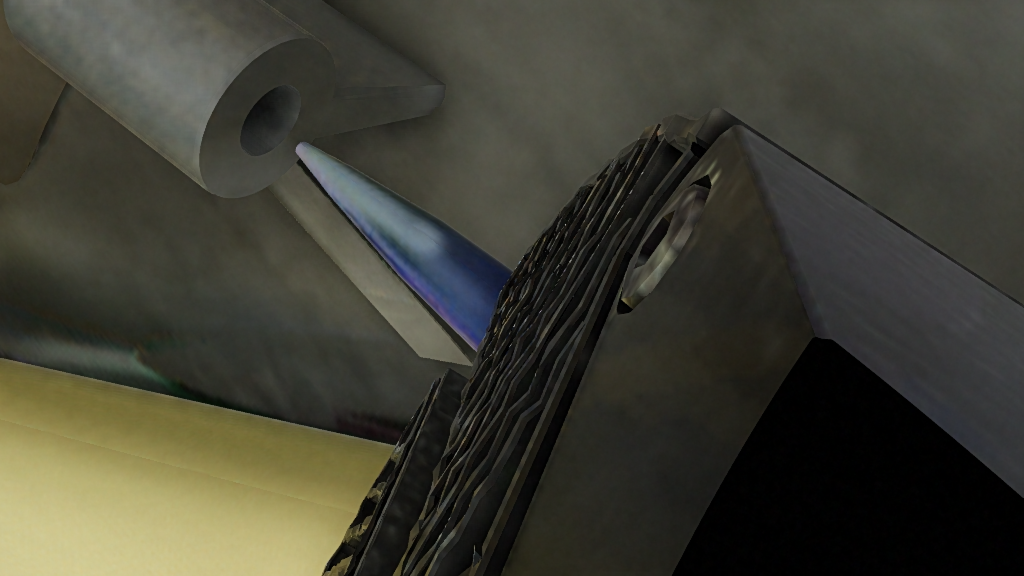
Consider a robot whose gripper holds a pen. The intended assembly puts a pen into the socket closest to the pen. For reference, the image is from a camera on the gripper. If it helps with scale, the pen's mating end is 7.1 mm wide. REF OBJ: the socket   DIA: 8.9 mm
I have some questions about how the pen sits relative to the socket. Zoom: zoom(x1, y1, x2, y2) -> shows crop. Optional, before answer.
zoom(100, 0, 520, 420)
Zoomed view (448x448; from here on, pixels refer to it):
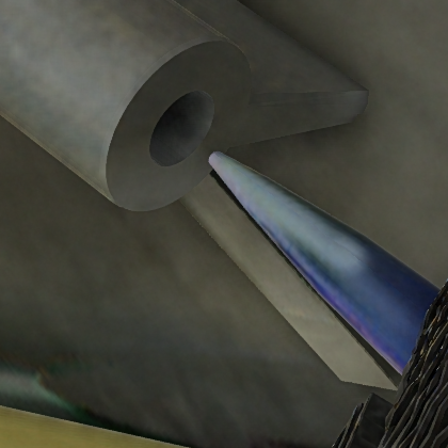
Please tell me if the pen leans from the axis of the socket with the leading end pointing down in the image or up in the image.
Up
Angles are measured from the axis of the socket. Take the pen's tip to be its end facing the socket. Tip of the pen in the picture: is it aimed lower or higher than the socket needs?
higher
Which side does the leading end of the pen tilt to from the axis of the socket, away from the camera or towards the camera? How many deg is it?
1.1 deg towards
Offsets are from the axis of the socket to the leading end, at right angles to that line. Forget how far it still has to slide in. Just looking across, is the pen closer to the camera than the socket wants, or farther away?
closer
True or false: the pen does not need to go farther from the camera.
False
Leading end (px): (212, 156)
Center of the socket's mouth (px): (182, 129)
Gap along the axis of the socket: 6 mm
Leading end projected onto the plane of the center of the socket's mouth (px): (165, 121)
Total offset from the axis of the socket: 3 mm
